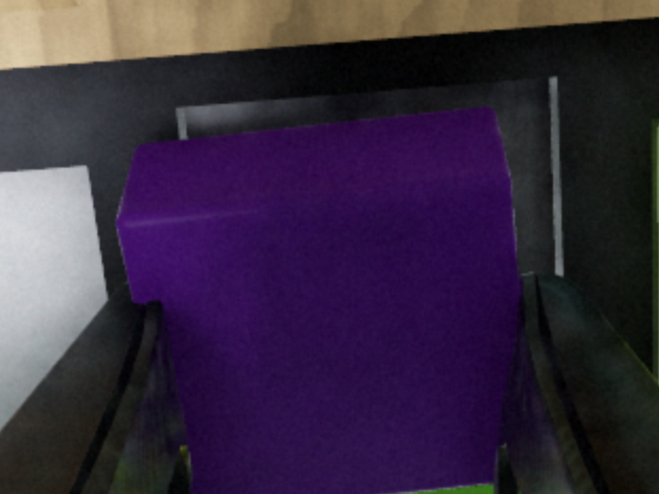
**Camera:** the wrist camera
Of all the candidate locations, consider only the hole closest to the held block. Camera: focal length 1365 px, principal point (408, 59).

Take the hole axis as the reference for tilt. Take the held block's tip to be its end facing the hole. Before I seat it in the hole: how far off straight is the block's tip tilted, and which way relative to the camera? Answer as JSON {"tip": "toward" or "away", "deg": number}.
{"tip": "toward", "deg": 7}

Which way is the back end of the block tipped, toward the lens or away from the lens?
Away from the lens

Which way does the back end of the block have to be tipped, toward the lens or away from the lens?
Toward the lens

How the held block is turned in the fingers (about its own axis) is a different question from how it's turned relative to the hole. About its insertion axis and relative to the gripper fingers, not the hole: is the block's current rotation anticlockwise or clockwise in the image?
anticlockwise

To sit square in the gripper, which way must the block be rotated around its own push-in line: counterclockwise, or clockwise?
It must be rotated clockwise, by 6 degrees.

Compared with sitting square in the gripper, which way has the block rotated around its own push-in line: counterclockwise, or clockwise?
It has rotated counterclockwise, by 6 degrees.

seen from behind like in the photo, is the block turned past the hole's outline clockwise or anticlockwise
anticlockwise

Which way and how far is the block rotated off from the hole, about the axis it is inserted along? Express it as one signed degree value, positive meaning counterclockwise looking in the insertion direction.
+2°

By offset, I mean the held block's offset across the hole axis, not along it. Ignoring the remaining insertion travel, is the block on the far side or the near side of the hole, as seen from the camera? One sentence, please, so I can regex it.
It is on the near side.

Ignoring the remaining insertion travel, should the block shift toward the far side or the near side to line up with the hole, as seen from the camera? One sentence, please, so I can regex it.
It should shift toward the far side.

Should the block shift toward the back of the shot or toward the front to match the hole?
Toward the back

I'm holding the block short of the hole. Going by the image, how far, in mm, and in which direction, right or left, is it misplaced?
3.6 mm, left

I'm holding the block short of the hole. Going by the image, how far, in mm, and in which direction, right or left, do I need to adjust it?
3.6 mm, right

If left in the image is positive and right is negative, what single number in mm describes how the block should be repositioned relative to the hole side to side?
-3.6 mm
